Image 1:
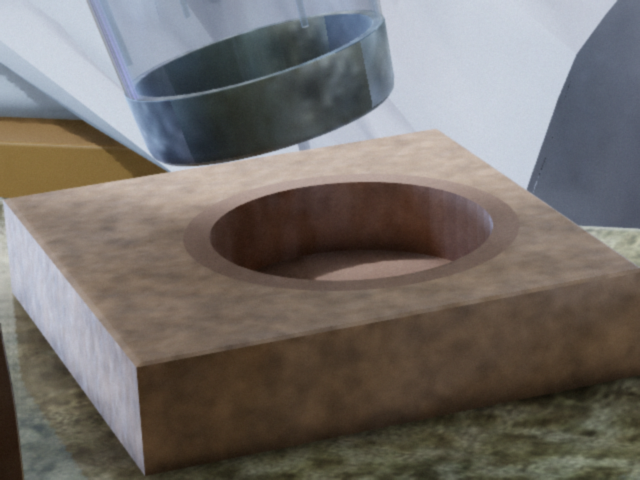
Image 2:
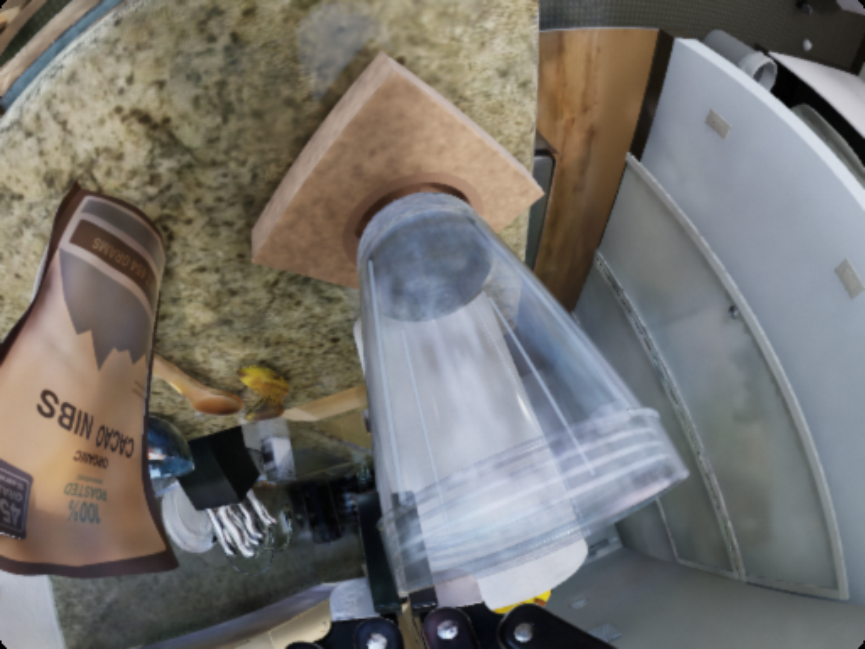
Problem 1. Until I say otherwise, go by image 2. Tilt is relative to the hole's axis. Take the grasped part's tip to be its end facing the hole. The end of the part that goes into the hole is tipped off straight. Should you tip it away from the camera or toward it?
toward
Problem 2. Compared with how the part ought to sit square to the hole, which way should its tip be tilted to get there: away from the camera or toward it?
Toward it
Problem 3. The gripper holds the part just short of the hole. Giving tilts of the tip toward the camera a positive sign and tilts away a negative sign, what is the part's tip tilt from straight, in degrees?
-14°
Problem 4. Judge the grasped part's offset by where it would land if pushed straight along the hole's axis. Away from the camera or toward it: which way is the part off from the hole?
toward
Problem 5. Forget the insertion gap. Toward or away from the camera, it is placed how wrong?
Too much toward the camera
